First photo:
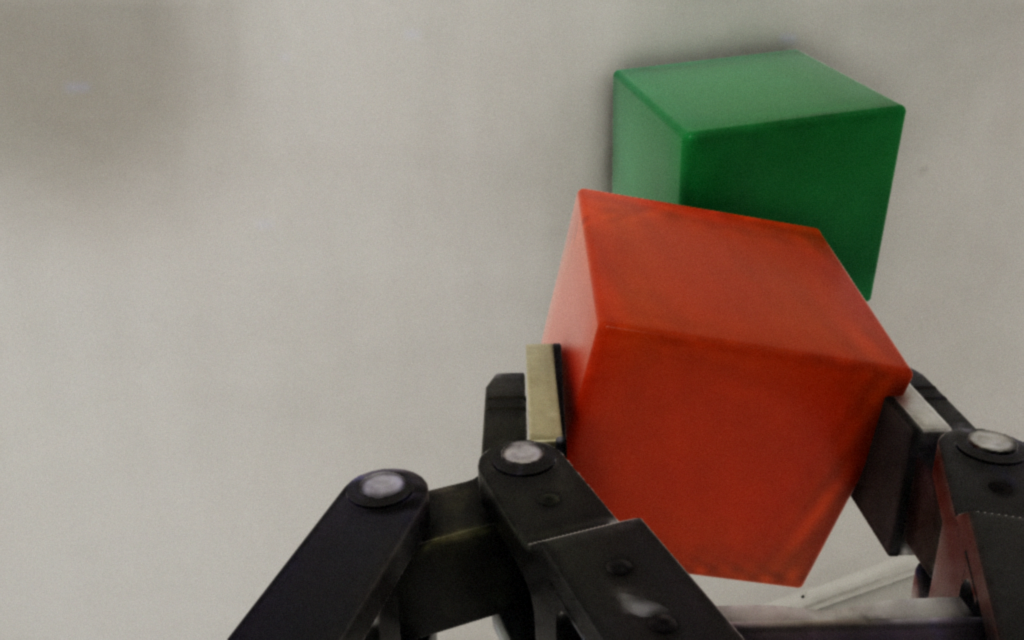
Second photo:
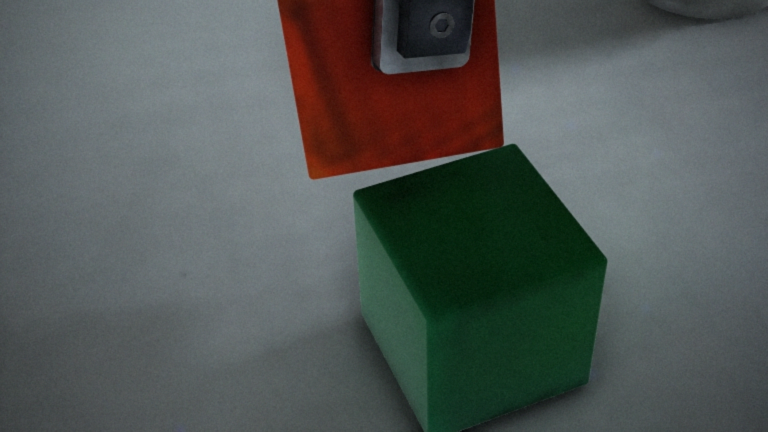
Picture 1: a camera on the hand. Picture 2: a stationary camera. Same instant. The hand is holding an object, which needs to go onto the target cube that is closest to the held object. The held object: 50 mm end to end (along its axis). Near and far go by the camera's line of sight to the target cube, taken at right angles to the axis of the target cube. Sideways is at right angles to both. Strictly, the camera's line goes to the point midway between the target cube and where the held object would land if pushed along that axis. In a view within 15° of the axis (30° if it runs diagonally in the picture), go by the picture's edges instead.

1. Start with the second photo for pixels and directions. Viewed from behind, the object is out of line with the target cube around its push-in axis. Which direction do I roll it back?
Counterclockwise
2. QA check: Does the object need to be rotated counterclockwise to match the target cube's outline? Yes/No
Yes
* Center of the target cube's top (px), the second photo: (475, 222)
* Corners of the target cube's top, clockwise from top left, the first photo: (683, 134), (910, 105), (873, 304), (673, 336)
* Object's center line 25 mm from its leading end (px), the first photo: (686, 381)
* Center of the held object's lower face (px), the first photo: (666, 311)
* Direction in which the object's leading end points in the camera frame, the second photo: [0.12, 0.84, 0.54]
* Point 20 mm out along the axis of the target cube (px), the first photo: (832, 267)
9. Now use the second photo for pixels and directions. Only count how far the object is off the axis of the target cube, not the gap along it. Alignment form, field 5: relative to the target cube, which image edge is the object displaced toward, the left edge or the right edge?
Left edge
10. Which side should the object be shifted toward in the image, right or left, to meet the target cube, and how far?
Right, 21 mm
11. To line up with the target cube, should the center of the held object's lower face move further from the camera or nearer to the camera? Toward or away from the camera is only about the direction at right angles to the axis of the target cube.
Nearer
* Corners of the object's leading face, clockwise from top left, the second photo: (295, 96), (465, 67), (505, 148), (309, 182)
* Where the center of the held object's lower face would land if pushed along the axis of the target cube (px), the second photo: (394, 157)
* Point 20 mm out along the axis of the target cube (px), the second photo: (477, 163)
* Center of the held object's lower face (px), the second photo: (393, 120)
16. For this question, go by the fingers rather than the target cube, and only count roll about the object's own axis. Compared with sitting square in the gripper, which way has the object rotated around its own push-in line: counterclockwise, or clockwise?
It has rotated clockwise, by 12 degrees.
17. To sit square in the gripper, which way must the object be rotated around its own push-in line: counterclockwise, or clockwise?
It must be rotated counterclockwise, by 12 degrees.
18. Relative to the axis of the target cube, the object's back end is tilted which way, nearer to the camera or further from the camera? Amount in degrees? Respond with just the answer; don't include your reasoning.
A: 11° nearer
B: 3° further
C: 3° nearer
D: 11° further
D
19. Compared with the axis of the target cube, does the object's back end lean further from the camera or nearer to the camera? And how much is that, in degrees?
Further, 11°
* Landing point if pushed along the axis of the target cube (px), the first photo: (646, 282)
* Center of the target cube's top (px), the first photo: (786, 226)
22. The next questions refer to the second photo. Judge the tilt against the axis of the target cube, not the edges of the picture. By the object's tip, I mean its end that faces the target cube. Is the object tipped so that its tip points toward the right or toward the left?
Its tip points toward the right.
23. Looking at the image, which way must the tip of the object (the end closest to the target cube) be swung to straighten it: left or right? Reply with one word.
left
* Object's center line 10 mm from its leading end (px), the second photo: (389, 86)
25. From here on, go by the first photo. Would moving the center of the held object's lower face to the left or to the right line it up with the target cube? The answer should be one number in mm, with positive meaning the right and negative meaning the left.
31
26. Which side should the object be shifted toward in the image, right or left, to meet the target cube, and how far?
Right, 31 mm
